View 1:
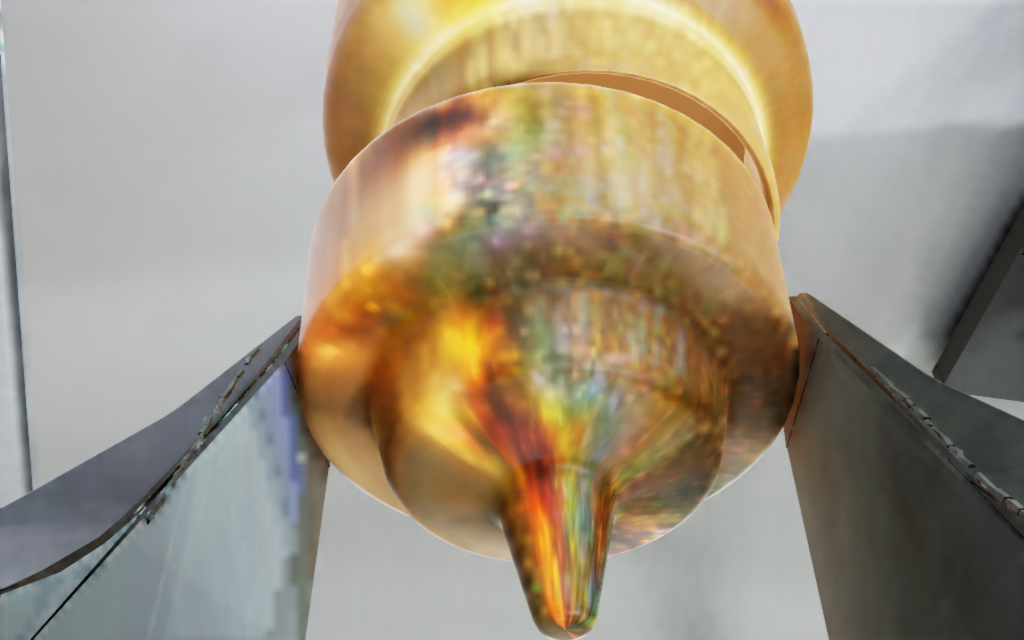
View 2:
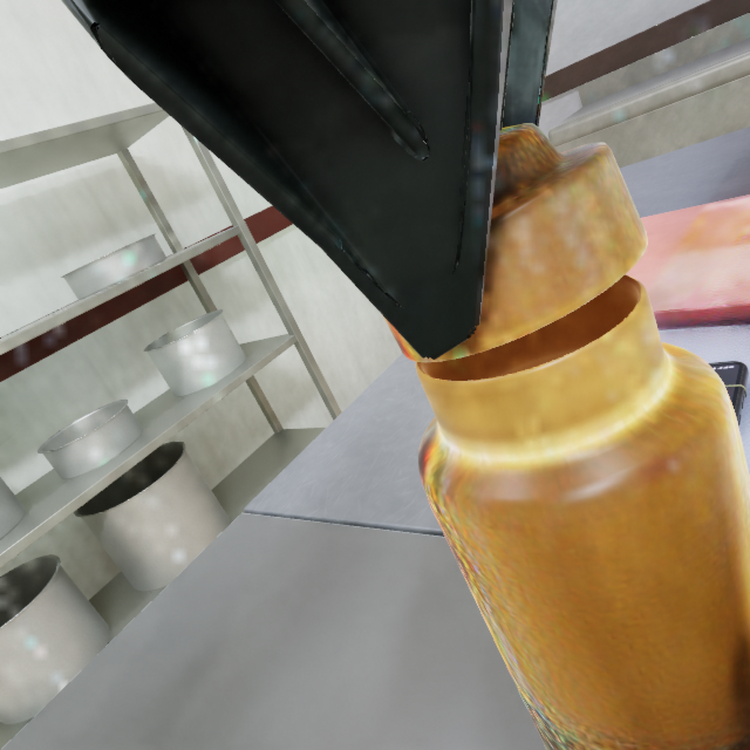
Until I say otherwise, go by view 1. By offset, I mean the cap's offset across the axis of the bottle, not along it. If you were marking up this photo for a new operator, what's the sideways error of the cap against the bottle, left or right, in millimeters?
Left, 5.0 mm
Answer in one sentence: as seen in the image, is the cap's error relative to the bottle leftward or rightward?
Its error is leftward.
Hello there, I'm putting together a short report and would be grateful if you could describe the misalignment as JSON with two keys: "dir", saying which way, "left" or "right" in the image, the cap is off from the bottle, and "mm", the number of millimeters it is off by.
{"dir": "left", "mm": 5.0}
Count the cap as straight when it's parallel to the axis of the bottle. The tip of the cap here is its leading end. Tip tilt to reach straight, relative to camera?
6° away from the camera.
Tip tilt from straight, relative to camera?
6° toward the camera.
